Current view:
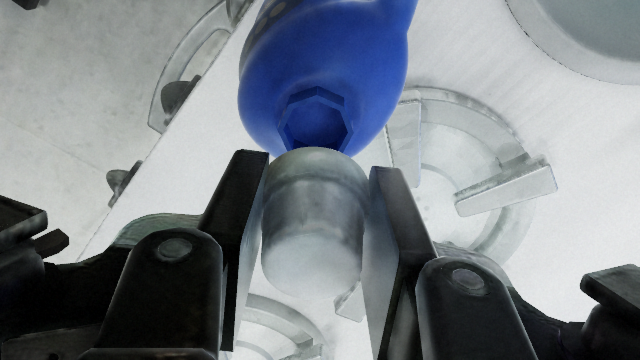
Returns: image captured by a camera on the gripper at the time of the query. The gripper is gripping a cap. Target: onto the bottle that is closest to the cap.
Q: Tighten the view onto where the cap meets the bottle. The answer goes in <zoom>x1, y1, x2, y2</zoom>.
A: <zoom>180, 50, 460, 330</zoom>
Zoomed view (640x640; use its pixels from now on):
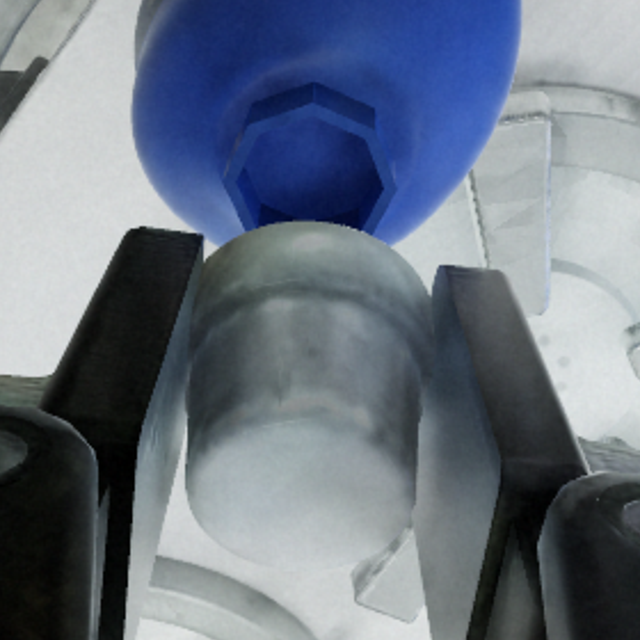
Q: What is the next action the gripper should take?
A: Tilt the cap's rear end 5 deg nearer to the camera, pivoting on its leading end. Move the cap 0.8 mm to the left and 3.7 mm nearer to the camera. Then guide it straight on.
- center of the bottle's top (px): (309, 186)
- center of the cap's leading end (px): (307, 323)
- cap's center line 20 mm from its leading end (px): (302, 468)
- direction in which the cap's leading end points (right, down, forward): [0.01, -0.59, 0.81]
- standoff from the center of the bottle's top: 22.7 mm
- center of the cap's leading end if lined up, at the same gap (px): (302, 290)
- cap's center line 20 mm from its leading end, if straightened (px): (299, 453)
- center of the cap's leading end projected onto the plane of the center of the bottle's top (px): (314, 215)
